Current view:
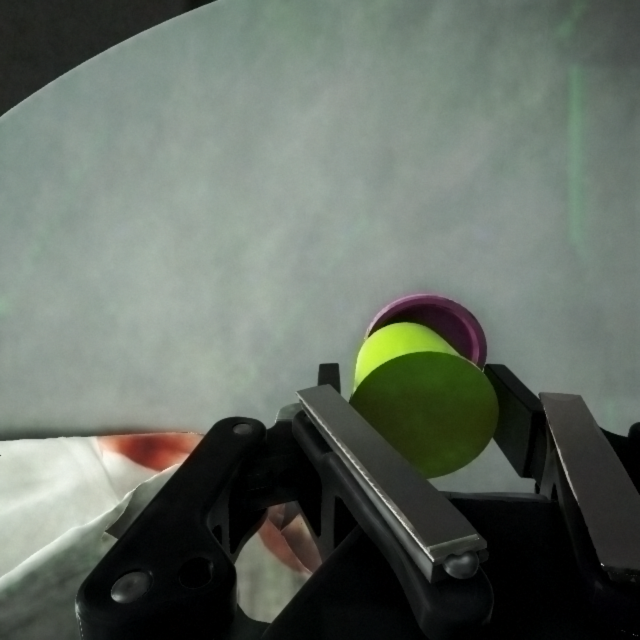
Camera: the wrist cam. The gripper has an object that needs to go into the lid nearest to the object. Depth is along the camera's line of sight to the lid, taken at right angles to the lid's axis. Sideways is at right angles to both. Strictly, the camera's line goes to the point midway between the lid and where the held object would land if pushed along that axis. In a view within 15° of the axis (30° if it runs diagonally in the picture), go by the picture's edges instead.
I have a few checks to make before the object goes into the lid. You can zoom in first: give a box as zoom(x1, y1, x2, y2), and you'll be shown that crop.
zoom(310, 220, 550, 460)
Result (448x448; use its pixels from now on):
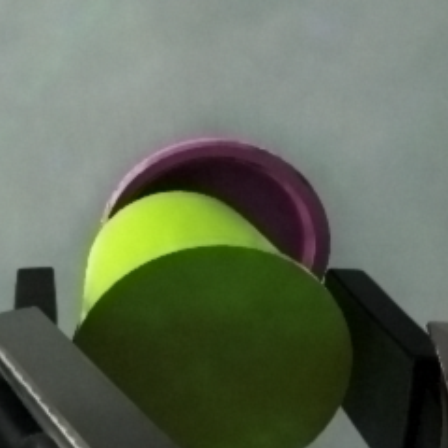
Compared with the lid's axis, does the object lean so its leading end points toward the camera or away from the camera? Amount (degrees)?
Toward, 7 degrees
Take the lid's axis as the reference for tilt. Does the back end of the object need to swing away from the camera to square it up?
No
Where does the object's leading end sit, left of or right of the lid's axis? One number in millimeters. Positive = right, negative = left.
-9.8
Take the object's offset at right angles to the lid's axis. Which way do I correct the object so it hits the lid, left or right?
right
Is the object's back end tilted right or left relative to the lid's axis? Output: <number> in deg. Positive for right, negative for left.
2
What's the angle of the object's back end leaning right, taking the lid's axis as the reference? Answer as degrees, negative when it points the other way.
2
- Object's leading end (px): (172, 266)
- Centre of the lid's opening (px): (213, 248)
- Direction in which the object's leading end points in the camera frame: [0.00, -0.28, 0.96]
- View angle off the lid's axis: 16 degrees
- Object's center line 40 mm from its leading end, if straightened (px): (194, 328)
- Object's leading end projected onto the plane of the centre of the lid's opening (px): (171, 262)
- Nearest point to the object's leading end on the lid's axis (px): (215, 251)
